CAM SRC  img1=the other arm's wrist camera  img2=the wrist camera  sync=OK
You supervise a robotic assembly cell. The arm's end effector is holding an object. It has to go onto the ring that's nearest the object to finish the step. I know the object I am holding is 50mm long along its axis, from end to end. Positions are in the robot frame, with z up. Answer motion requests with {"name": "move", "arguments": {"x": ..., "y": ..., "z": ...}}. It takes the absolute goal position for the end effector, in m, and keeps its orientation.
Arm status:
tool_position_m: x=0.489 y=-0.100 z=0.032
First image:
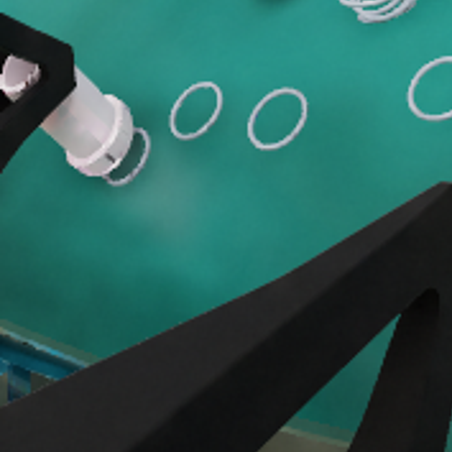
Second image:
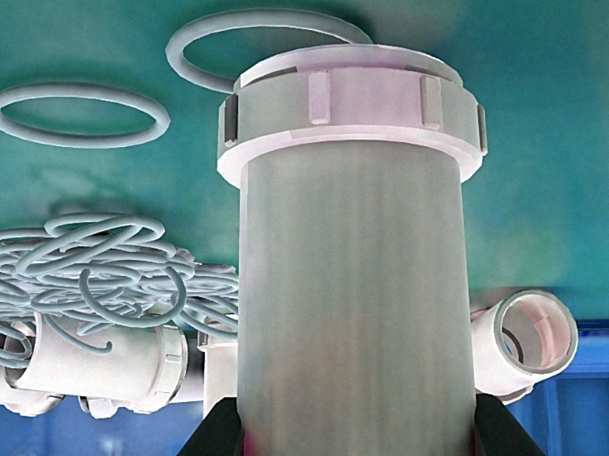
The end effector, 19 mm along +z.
{"name": "move", "arguments": {"x": 0.489, "y": -0.100, "z": 0.051}}
